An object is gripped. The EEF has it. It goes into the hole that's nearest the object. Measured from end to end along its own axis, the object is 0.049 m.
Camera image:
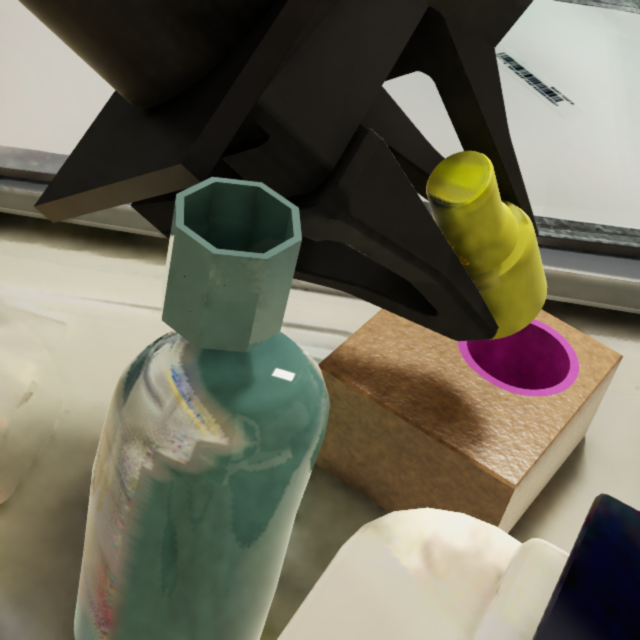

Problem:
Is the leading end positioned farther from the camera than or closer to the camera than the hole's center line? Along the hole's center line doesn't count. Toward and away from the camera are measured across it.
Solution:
closer
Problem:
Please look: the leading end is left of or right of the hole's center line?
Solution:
left
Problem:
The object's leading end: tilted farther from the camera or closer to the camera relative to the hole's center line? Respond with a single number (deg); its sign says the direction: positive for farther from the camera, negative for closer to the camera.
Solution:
23.1
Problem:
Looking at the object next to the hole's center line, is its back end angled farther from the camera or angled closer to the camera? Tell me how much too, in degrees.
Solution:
23.1° closer
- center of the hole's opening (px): (518, 352)
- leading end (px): (491, 296)
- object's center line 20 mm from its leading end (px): (478, 250)
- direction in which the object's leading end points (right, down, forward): [0.26, 0.55, 0.80]
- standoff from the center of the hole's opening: 25.8 mm
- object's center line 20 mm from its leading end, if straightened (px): (513, 236)
